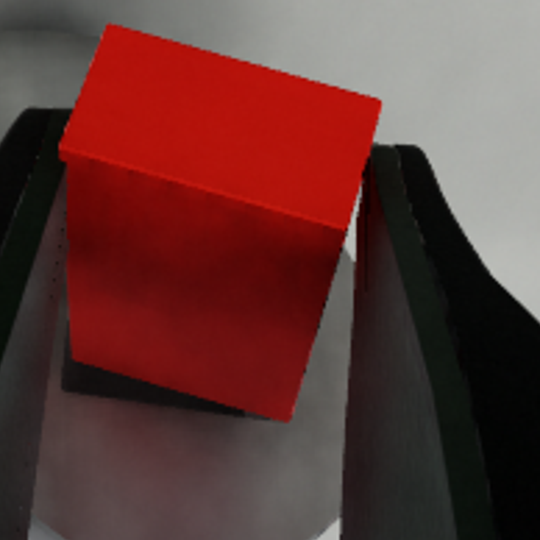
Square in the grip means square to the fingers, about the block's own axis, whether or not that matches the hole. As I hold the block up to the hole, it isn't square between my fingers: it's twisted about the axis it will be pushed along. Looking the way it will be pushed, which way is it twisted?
Clockwise

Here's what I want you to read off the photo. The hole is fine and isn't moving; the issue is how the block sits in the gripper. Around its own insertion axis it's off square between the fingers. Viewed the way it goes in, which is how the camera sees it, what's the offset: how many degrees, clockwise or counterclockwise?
11.7 degrees clockwise

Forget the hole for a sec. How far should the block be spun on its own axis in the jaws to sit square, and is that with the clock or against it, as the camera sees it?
11.7 degrees against the clock

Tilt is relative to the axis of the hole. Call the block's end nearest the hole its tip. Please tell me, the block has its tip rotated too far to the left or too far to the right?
Too far to the right.

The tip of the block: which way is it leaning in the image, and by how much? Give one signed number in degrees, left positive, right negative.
-15.2°

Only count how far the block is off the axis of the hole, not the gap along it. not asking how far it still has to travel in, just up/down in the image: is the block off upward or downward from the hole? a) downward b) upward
a

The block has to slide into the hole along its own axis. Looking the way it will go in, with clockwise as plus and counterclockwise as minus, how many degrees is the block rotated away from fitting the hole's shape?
+13.7°
